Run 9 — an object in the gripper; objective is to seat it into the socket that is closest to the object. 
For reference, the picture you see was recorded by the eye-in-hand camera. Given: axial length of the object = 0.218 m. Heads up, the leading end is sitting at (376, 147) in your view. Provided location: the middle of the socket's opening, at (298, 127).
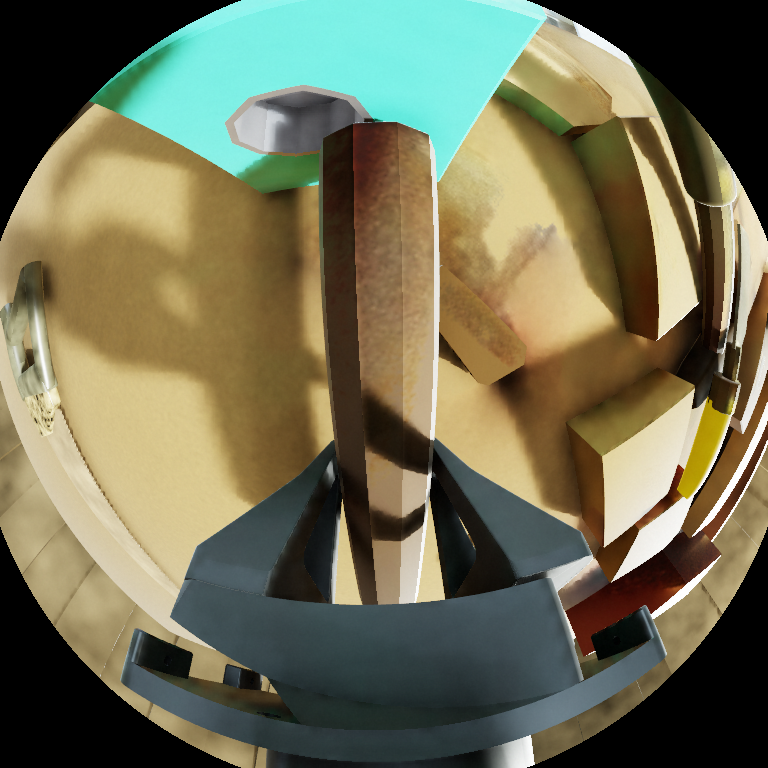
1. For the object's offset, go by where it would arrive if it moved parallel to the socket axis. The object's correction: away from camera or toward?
Toward the camera.
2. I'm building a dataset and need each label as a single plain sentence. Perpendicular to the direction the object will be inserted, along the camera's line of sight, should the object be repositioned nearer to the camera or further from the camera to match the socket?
It should be repositioned nearer to the camera.
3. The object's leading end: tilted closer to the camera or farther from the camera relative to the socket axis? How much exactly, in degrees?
0°
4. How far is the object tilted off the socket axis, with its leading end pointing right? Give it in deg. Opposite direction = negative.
0
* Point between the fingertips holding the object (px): (384, 450)
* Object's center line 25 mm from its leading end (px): (378, 218)
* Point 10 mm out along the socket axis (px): (297, 155)
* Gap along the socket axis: 3.8 mm
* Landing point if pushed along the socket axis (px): (376, 138)
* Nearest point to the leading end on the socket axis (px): (297, 137)
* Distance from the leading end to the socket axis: 24.6 mm
